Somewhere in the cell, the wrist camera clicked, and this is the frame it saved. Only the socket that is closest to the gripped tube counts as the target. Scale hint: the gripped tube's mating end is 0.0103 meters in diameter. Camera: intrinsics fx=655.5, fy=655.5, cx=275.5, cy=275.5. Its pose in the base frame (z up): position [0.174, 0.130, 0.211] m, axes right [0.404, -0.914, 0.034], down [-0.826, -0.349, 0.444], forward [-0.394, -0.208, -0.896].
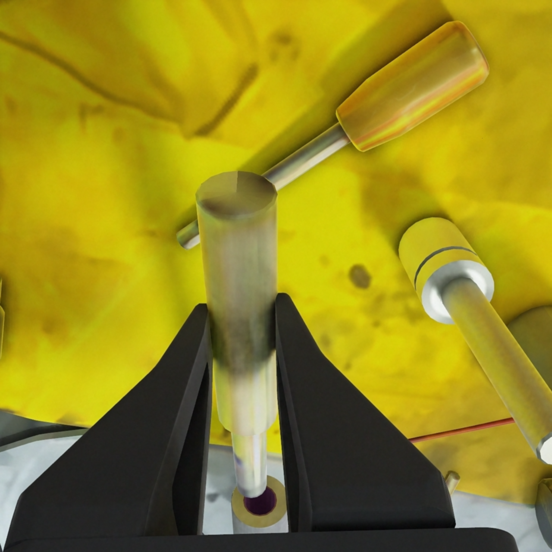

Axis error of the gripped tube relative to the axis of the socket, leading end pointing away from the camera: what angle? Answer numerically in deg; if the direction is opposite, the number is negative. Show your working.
Leading end at (251, 485)
50 mm back along its center line: (246, 391)
If it were straight, that would be at (248, 394)
The difference has a component of 3.3 px farther from the camera
At about 2.92 px/mm, that's 3.3 / 2.92 = 1.1 mm
Its rear end leans asin(1.1 / 50) = 1° that way, so its leading end points closer to the camera
Final answer: -1
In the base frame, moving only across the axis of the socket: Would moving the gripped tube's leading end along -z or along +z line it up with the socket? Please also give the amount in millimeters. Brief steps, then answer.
Move right ≈ 2.8 mm, along [0.41, -0.91, -0.01]
Move farther from the camera ≈ 6.2 mm, along [0.27, 0.13, -0.96]
z: 2.8 × -0.01 + 6.2 × -0.96 = -6.0 mm
Final answer: 6.0 mm -z
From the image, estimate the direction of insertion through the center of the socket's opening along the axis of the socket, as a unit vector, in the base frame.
[-0.87, -0.39, -0.30]
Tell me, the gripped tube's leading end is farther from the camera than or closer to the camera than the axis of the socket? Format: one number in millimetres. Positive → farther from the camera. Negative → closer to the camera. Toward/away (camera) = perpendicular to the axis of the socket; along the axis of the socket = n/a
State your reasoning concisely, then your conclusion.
Leading end at (251, 485), socket at (260, 500)
Gap along the axis ≈ 22.3 mm
Pushed straight in, it lands at (252, 516)
Its miss has a component of 16.3 px closer to the camera
Scale that way ≈ 2.64 px/mm
Offset = 16.3 / 2.64 = 6.2 mm
Final answer: -6.2
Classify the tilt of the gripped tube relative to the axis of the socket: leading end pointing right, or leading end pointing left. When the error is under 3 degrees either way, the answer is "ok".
ok
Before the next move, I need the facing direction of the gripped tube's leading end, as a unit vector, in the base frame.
[-0.88, -0.40, -0.27]
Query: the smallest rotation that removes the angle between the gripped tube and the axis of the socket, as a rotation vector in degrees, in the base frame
[1, -1, -1]
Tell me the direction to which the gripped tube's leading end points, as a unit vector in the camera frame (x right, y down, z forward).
[0.00, 0.74, 0.67]
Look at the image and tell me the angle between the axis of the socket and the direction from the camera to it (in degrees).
28
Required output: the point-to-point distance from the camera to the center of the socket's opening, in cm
25.1 cm
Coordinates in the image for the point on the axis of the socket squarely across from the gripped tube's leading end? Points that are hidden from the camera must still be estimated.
(259, 467)
